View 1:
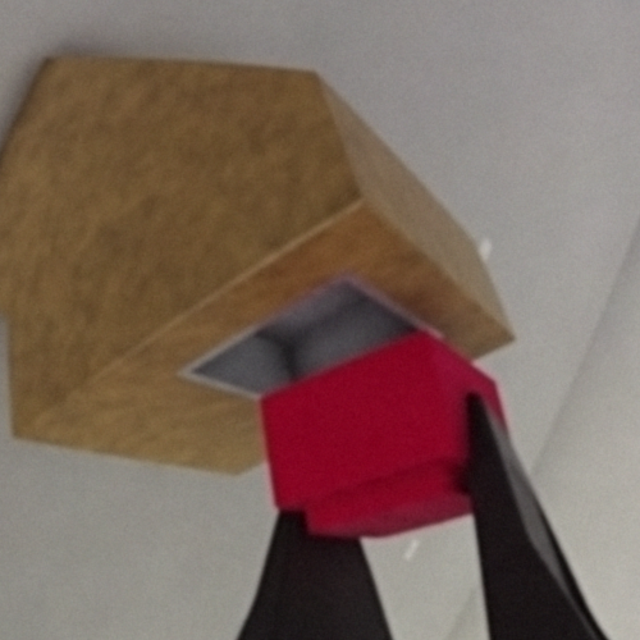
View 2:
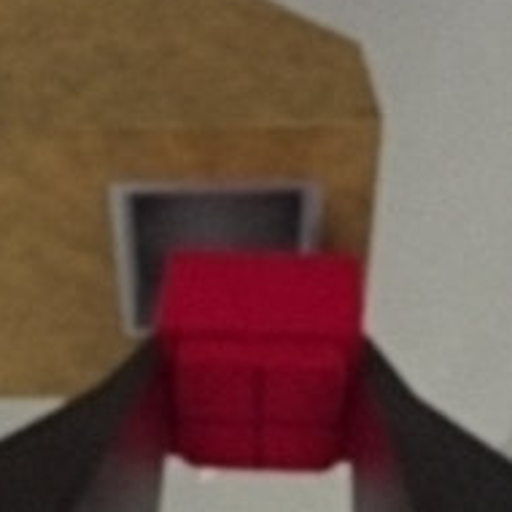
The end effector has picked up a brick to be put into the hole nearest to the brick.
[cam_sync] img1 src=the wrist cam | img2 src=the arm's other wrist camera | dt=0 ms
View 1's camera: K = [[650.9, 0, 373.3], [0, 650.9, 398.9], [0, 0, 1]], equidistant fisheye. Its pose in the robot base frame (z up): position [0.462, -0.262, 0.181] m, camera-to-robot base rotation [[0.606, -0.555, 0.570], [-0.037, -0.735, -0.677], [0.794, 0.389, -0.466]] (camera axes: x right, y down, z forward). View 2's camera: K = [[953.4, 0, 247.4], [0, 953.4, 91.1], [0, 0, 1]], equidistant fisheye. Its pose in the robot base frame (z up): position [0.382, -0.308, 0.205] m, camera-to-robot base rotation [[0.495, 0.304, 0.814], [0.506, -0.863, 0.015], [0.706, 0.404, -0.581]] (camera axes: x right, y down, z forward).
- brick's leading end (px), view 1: (384,388)
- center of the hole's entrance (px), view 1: (316,353)
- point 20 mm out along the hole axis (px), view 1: (345,456)
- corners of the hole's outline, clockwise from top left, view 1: (189,371), (343,279), (431,337), (297,406)
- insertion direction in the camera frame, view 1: [-0.28, -0.89, 0.35]
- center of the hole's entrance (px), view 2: (217,263)
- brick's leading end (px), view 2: (265,322)
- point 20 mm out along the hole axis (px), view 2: (219,342)
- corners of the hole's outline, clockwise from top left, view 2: (120,192), (311,188), (304,325), (134,329)
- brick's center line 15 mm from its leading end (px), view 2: (261,382)
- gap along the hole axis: 0.0095 m
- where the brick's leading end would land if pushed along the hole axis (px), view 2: (262,286)
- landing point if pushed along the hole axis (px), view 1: (369,342)

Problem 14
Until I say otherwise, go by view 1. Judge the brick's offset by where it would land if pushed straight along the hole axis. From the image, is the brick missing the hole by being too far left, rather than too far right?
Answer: No

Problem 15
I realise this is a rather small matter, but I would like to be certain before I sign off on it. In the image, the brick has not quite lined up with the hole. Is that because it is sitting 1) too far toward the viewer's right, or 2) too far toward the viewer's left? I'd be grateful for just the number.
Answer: 1

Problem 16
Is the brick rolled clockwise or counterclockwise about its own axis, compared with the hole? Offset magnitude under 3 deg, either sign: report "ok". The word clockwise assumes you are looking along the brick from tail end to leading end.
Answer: ok

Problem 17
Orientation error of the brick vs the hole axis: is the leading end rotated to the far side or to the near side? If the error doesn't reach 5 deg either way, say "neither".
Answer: neither

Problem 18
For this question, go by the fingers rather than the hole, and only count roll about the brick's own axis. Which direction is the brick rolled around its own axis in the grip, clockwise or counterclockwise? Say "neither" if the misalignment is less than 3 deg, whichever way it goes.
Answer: neither

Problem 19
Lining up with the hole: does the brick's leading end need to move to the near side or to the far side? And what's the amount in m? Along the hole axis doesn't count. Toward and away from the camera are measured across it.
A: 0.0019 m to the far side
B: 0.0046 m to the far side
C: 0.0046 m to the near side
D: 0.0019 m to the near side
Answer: D

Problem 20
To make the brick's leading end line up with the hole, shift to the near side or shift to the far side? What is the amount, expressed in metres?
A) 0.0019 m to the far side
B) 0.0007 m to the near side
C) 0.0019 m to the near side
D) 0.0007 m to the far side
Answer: C

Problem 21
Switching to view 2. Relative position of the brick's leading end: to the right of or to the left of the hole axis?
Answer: right

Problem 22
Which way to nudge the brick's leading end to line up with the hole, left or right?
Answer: left
